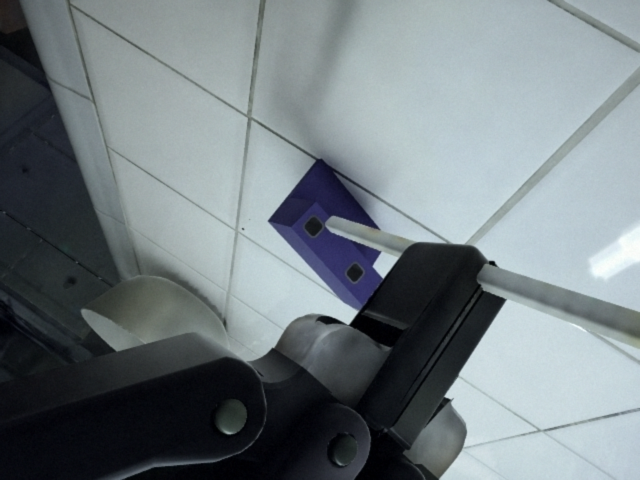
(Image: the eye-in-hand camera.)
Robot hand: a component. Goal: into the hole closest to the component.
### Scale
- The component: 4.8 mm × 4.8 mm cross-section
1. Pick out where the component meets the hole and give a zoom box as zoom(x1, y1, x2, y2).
zoom(280, 170, 380, 270)
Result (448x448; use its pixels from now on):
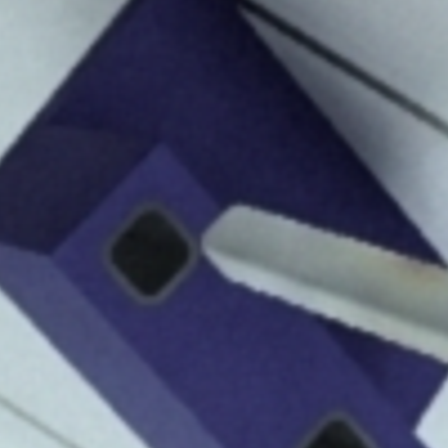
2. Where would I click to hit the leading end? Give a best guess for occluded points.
(237,242)
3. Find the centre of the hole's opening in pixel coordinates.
(150,253)
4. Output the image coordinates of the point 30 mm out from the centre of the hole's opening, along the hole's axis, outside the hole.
(317,291)
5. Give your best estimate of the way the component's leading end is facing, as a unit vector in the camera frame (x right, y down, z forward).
[-0.30, -0.14, 0.94]
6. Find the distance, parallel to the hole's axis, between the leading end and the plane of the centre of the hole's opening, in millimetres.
16.2 mm
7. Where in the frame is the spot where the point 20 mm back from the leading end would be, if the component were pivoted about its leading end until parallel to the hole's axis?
(362,267)
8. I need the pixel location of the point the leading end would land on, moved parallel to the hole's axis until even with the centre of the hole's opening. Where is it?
(153,225)
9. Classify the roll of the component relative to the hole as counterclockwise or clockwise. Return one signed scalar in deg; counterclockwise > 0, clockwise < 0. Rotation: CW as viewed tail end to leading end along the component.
0
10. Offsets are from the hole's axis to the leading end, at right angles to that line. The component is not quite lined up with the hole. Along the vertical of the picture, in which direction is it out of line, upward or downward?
Upward
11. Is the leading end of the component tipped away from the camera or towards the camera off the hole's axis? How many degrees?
6 degrees away
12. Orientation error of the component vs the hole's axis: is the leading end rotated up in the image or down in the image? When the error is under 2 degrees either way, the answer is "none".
up
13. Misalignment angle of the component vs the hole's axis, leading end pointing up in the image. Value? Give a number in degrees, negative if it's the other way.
+3
